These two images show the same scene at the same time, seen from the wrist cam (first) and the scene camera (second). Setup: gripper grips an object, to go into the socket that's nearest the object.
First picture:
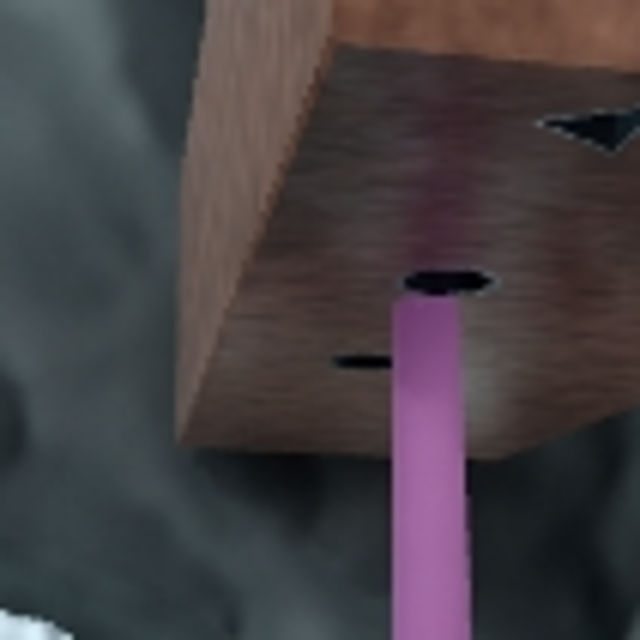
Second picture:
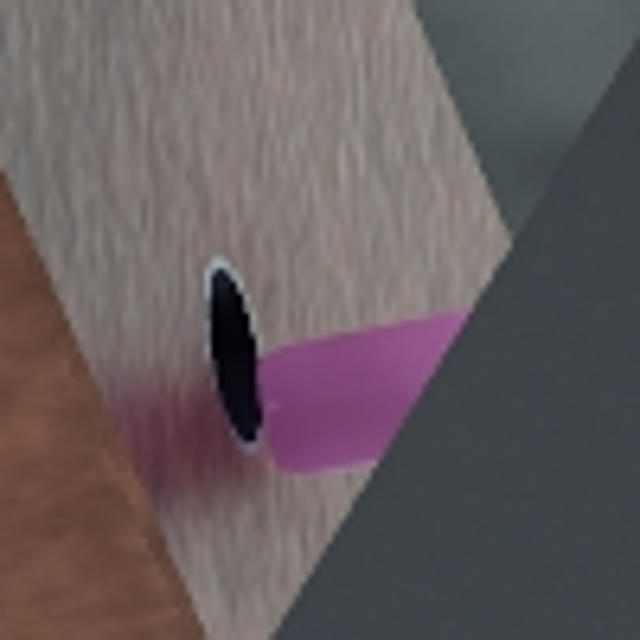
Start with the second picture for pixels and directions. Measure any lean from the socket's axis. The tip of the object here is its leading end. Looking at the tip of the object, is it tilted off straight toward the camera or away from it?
Toward
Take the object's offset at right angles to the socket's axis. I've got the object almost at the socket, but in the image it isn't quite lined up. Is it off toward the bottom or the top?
bottom
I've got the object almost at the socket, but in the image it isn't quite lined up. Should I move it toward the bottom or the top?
top
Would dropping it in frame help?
No
